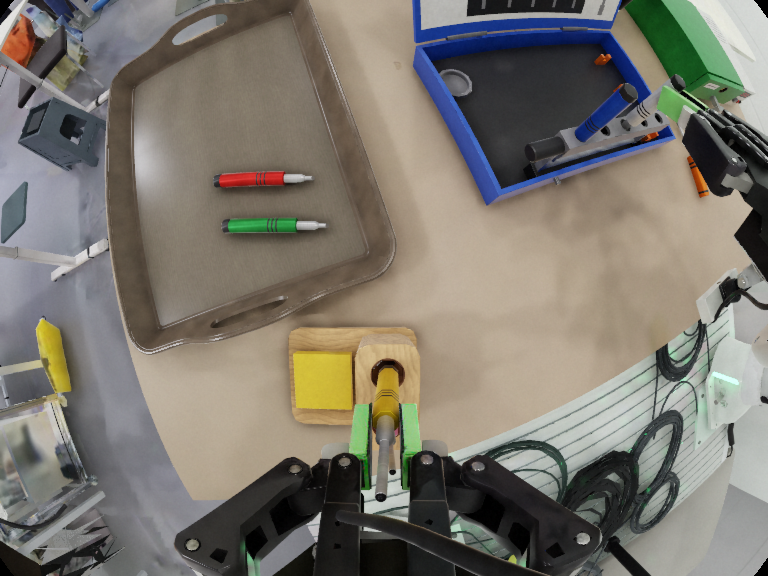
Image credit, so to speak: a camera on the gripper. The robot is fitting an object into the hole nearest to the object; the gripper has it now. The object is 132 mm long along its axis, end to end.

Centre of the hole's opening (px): [387, 375]
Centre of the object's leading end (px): [388, 373]
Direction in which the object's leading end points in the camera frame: [0.03, -0.06, 1.00]
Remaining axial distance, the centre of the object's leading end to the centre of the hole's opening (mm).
Hard to tell from nearly end-on: probably 0 to 20 mm. A side view would help.
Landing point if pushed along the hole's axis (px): [388, 372]
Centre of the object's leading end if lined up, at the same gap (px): [388, 376]
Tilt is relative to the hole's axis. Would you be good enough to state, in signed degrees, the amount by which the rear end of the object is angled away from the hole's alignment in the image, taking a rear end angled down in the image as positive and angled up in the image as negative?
+4.4°
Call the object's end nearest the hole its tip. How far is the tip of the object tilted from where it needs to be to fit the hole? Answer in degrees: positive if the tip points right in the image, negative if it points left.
+3.2°
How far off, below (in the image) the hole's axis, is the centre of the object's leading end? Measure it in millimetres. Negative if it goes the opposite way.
-2
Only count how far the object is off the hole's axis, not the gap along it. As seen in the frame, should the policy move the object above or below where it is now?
Below
